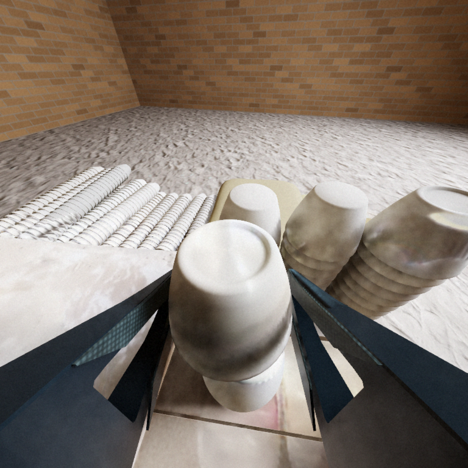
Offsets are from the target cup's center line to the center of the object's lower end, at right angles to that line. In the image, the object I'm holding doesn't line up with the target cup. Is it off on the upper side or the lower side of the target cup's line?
upper

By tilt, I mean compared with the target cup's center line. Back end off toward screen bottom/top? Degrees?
Toward screen top, 6°

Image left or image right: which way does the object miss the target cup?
Image left
